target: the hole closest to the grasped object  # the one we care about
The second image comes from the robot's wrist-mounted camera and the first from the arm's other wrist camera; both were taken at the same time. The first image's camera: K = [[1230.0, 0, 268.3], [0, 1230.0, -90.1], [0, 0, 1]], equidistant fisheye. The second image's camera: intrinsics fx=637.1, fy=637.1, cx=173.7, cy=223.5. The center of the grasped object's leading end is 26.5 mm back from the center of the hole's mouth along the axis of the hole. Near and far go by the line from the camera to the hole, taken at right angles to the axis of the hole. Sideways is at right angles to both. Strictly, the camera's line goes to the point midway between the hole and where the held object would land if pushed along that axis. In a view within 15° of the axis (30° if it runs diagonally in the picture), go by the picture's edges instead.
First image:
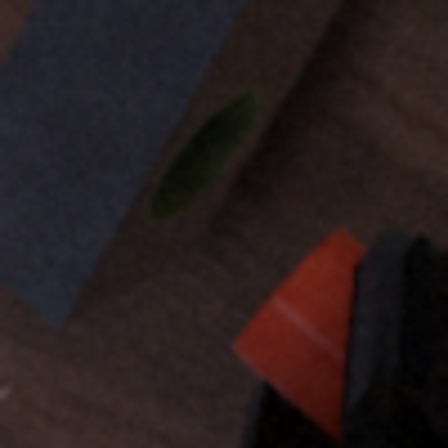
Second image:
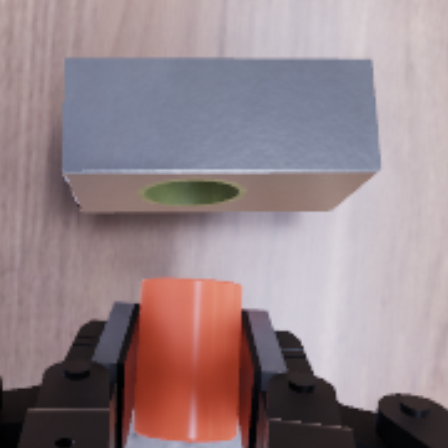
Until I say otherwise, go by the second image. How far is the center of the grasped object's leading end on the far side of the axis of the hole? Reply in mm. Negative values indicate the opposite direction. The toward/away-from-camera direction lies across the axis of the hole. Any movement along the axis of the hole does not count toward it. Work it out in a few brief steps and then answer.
The second image: leading end at [191, 283], hole at [191, 193]
The first image: leading end at [287, 289], hole at [205, 157]
Let g be the gap along the axis, d the offset away from the second image's camera, and s the offset to the right in the second image
s ≈ -0.4 mm
In the second image it looks 22.1 mm out along the axis: 0.97 g + 0.26 d = 22.1
In the first image it looks 7.9 mm across the axis (down is positive): -0.55 d - 0.83 s = 7.9
Solving: g = 26.5 mm, d = -13.8 mm
Final answer: -13.8
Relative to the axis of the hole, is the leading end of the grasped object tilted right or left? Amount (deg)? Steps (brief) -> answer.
Leading end at [191, 283]
30 mm back along its center line: [186, 409]
If it were straight, that would be at [194, 409]
The difference has a component of 8.2 px left
At about 4.21 px/mm, that's 8.2 / 4.21 = 1.9 mm
Its rear end leans asin(1.9 / 30) = 4° that way, so its leading end points right
Final answer: Right, 4 degrees
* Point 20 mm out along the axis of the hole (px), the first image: [298, 231]
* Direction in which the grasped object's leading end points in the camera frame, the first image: [-0.74, -0.60, 0.31]
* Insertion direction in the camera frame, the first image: [-0.76, -0.55, 0.35]
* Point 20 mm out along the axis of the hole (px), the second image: [193, 265]
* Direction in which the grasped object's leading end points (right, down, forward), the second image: [0.05, -0.98, 0.18]
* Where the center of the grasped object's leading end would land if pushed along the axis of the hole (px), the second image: [189, 180]
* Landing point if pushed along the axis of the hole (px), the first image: [158, 183]
